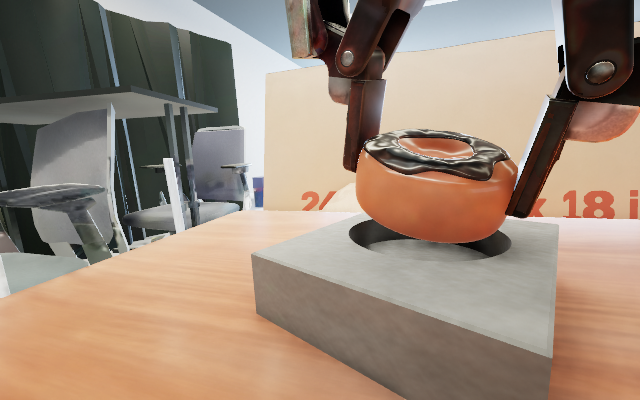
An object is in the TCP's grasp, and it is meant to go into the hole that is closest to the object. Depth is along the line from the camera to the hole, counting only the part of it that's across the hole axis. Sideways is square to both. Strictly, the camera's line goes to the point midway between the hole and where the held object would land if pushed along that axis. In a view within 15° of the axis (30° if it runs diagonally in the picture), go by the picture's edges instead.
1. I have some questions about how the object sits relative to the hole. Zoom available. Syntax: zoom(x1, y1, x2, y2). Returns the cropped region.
zoom(280, 40, 570, 330)
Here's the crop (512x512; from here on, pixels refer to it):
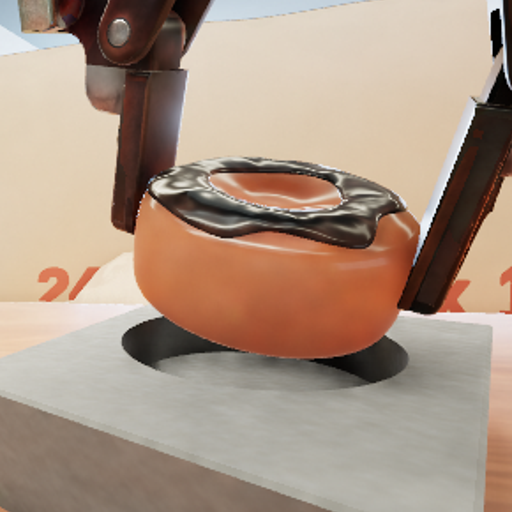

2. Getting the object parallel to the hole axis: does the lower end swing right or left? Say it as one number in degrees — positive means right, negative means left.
+10

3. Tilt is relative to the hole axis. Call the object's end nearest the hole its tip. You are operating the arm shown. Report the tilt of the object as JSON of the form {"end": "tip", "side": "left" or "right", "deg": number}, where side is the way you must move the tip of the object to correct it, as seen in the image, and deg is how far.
{"end": "tip", "side": "right", "deg": 10}

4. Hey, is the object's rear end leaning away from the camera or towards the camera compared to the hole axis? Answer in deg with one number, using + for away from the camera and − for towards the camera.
-17

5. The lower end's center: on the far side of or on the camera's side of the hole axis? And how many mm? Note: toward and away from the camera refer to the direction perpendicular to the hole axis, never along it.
Far side, 0.1 mm
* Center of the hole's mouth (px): (251, 339)
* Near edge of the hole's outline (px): (250, 389)
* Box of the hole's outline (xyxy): [121, 309, 407, 390]
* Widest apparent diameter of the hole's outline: 287 px
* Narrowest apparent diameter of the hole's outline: 79 px
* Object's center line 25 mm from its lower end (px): (276, 190)
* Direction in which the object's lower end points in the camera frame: [-0.03, 0.87, 0.49]
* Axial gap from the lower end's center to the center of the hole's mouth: 13.1 mm
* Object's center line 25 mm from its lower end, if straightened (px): (254, 185)
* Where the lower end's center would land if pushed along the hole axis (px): (251, 339)
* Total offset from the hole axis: 0.2 mm
